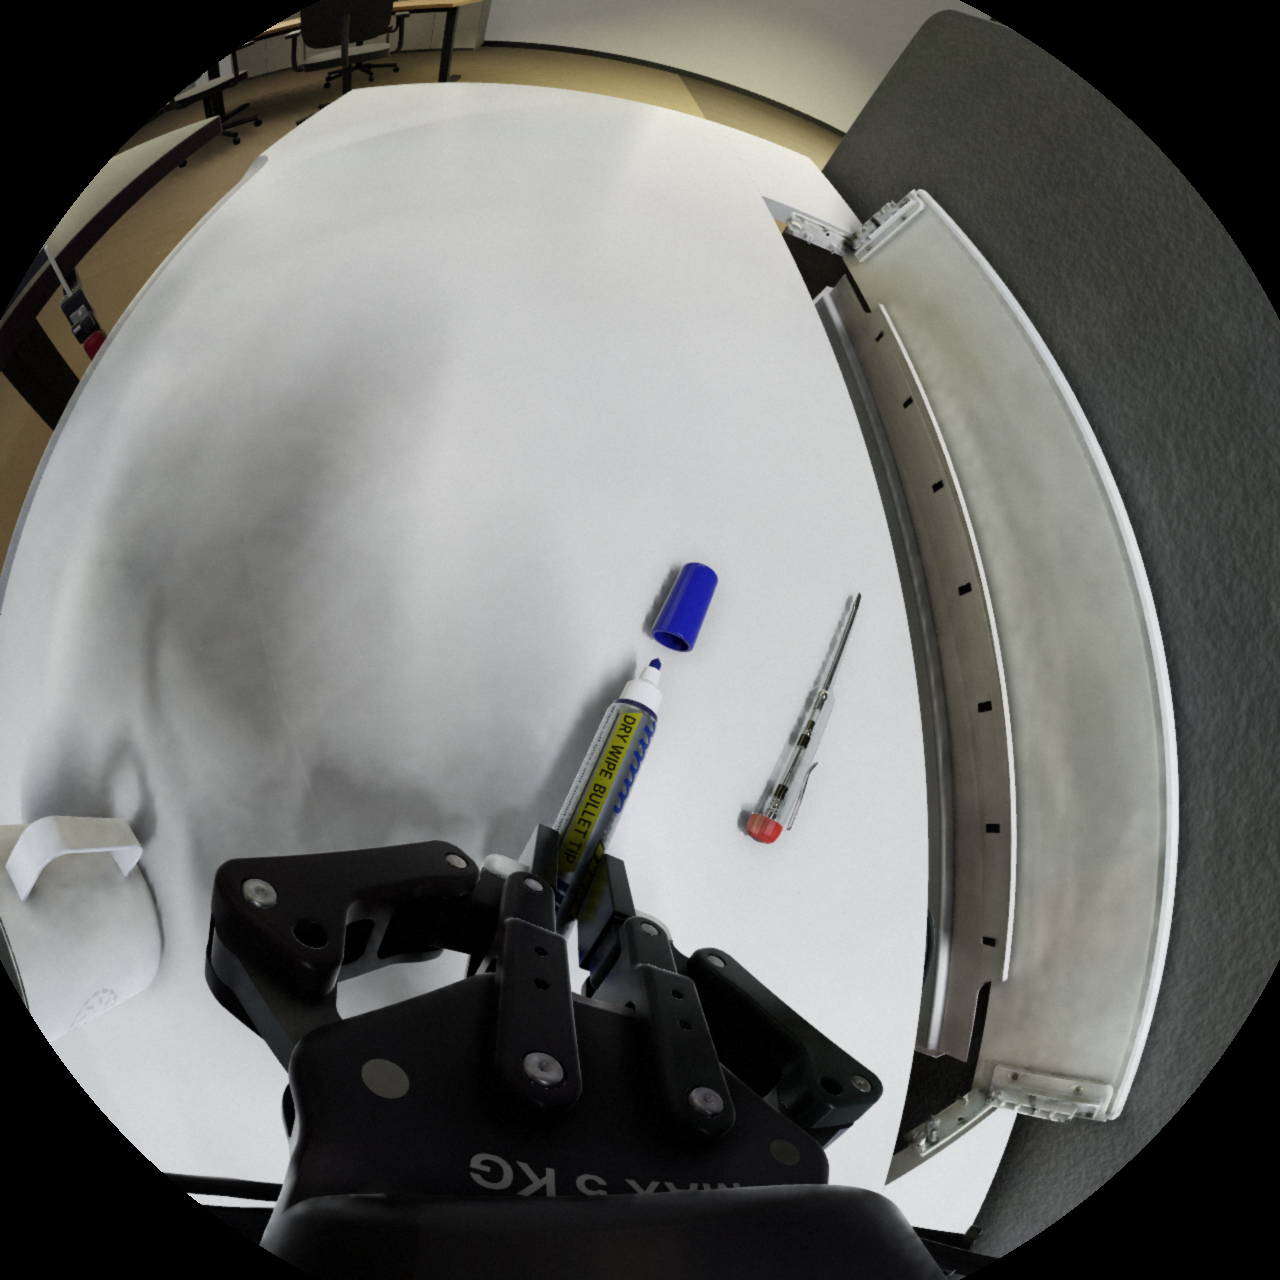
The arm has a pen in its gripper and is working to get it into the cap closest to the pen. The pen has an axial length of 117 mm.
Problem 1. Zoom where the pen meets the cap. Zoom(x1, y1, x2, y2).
zoom(560, 600, 750, 790)
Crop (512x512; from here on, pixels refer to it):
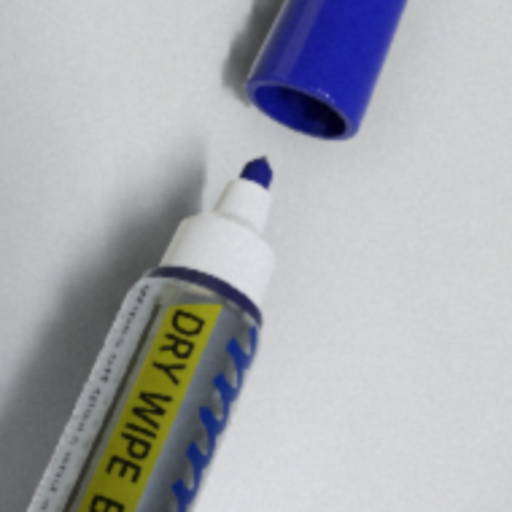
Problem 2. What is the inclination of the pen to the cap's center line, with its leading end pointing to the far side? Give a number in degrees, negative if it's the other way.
12
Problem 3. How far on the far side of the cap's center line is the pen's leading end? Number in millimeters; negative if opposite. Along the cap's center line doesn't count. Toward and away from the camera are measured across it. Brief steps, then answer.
Leading end at [265, 154], cap at [300, 111]
Gap along the axis ≈ 12.2 mm
Pushed straight in, it lands at [296, 83]
Its miss has a component of 24.3 px to the near side
Scale that way ≈ 2.46 px/mm
Offset = 24.3 / 2.46 = 9.9 mm
=> -9.9
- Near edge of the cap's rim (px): [307, 94]
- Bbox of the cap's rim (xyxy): [254, 85, 346, 136]
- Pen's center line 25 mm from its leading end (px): [203, 299]
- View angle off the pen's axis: 59 deg
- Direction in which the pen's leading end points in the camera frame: [0.36, -0.77, 0.53]
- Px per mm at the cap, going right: 6.4
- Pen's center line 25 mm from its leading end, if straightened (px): [197, 309]
